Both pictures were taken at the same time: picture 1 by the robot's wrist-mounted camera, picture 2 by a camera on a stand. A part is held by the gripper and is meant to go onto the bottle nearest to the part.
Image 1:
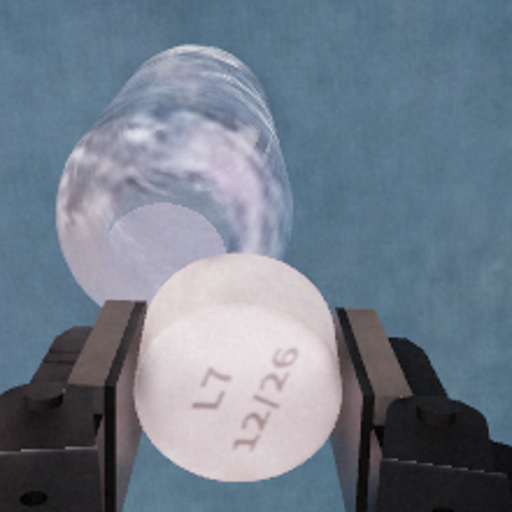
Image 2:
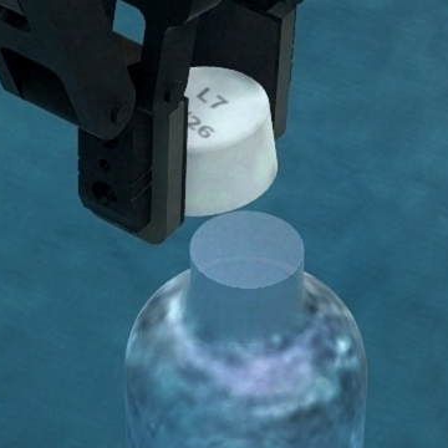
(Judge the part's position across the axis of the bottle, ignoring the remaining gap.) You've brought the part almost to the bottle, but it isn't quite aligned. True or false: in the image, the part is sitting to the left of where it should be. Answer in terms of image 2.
True
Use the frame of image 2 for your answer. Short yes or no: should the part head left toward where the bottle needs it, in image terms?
No
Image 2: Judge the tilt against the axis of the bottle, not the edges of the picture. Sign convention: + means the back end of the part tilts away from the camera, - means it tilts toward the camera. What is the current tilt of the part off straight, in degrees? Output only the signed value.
+5
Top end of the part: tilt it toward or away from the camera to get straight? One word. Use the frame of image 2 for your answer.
toward
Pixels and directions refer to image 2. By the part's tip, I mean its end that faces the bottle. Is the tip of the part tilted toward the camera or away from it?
toward
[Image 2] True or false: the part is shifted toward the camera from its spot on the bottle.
True
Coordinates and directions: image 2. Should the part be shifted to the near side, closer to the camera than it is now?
No
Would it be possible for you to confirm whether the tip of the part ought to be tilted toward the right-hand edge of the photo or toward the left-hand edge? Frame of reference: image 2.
It ought to be tilted toward the left-hand edge.
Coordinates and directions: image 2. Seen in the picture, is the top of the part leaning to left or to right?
left
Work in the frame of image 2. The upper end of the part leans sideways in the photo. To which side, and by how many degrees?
Left, 6°
